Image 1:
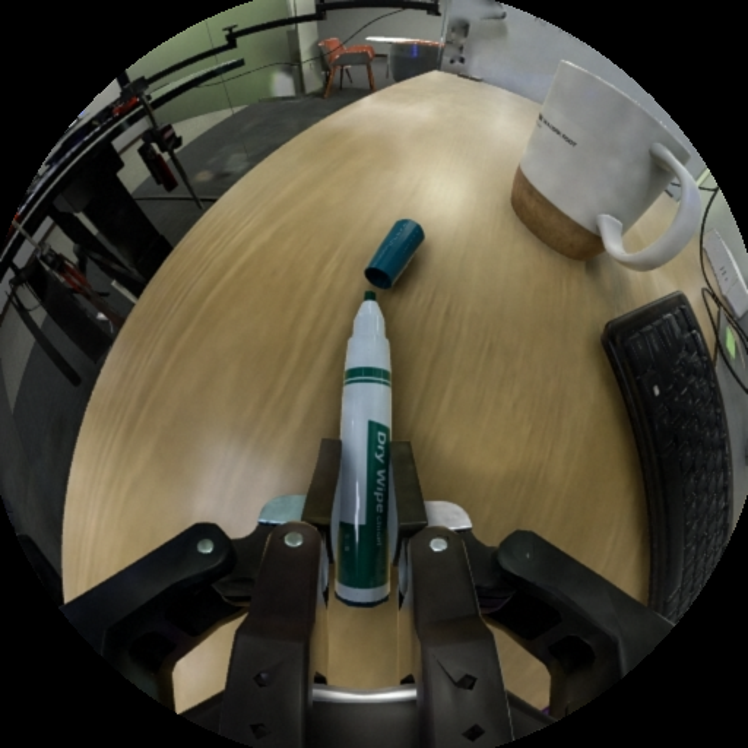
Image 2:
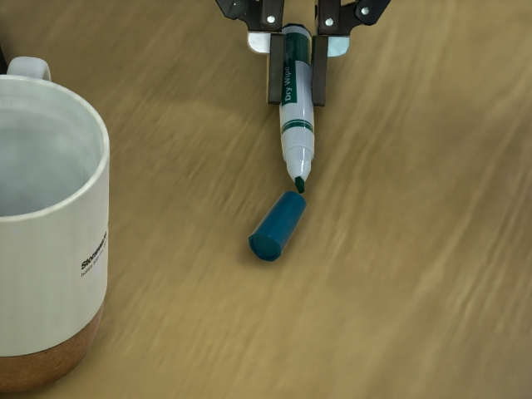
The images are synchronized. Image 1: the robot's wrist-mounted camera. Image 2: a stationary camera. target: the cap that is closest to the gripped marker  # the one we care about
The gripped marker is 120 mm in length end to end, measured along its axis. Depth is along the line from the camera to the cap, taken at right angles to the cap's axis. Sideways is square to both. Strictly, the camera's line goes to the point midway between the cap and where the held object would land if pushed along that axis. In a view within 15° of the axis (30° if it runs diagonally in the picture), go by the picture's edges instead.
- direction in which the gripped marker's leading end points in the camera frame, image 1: [0.02, -0.95, 0.30]
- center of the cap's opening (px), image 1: (377, 278)
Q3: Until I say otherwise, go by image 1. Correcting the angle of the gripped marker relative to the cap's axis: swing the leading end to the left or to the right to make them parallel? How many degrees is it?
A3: 25° right
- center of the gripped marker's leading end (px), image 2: (300, 191)
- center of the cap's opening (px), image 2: (293, 201)
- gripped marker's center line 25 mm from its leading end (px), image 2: (299, 156)
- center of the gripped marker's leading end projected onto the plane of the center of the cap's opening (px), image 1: (377, 277)
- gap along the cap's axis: 7.9 mm
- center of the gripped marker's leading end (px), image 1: (369, 290)
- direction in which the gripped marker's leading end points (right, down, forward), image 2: [0.01, 0.71, -0.70]
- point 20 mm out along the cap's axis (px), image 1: (355, 312)
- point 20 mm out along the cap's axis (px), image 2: (310, 177)
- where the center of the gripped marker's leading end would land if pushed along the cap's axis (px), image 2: (294, 201)
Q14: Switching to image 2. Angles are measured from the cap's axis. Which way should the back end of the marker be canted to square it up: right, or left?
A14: It should be canted right.
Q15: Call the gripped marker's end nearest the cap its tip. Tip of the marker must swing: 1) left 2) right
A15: 1
